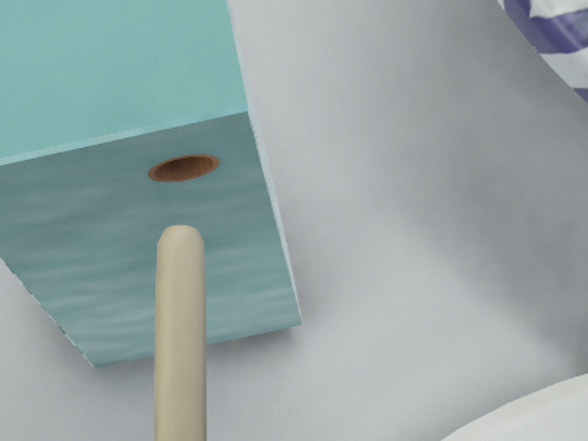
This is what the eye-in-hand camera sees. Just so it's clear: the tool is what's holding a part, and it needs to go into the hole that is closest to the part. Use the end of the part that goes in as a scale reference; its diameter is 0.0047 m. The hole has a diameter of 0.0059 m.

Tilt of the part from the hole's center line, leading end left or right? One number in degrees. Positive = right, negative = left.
10
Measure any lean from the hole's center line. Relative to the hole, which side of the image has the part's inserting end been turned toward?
Right
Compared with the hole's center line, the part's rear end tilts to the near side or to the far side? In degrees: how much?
5° to the near side
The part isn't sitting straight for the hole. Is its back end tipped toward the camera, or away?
Toward
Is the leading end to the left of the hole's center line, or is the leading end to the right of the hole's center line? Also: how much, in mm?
1.4 mm left
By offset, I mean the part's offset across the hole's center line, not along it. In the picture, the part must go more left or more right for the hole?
More right
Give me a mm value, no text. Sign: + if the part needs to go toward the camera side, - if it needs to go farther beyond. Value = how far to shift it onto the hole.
-2.9
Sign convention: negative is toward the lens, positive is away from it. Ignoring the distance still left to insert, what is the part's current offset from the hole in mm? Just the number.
-2.9
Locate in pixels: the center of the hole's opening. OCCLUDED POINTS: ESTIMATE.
(183, 168)
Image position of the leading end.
(180, 231)
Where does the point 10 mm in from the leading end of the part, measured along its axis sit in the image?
(180, 330)
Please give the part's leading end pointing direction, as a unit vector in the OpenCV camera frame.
[0.00, -0.95, 0.32]
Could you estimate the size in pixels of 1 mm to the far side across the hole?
3.5
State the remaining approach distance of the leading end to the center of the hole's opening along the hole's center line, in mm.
7.3 mm
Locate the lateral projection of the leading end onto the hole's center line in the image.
(197, 237)
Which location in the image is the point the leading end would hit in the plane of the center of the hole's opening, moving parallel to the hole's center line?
(167, 161)
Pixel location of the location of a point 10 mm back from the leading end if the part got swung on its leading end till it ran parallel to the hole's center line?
(200, 331)
